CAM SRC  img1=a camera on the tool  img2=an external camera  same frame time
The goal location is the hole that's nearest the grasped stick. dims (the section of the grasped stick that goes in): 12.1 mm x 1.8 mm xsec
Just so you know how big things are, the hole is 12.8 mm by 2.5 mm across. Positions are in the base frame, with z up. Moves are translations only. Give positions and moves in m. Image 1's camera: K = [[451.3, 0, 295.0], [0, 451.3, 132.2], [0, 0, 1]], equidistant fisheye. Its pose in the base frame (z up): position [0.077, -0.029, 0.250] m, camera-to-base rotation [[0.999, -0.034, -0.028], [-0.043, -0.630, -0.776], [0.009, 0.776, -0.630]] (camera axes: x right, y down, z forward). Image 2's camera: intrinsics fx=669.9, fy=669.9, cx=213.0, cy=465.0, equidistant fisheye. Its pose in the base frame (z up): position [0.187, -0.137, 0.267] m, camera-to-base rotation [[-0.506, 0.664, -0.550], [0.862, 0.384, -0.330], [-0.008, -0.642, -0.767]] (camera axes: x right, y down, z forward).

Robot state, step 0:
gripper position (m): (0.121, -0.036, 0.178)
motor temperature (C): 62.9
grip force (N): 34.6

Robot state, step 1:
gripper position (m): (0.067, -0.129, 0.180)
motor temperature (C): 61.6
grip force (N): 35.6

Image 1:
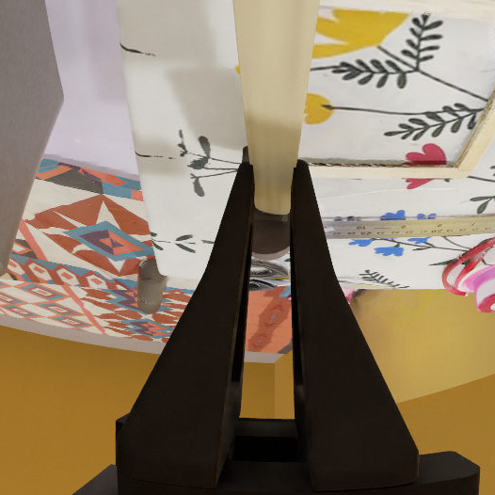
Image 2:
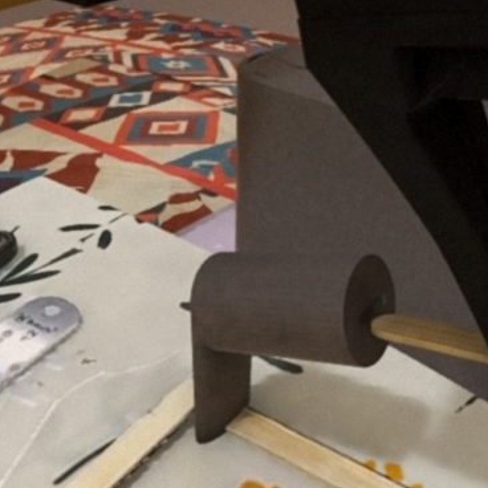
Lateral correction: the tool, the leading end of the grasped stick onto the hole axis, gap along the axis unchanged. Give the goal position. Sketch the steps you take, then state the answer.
Now at (0.067, -0.129, 0.180)
Move by (-0.003, 0.000, 0.001)
x: 0.067 - 0.003 = 0.064
y: -0.129 + 0.000 = -0.129
z: 0.180 + 0.001 = 0.181
So: (0.064, -0.129, 0.181)
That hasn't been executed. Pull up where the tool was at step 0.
(0.121, -0.036, 0.178)
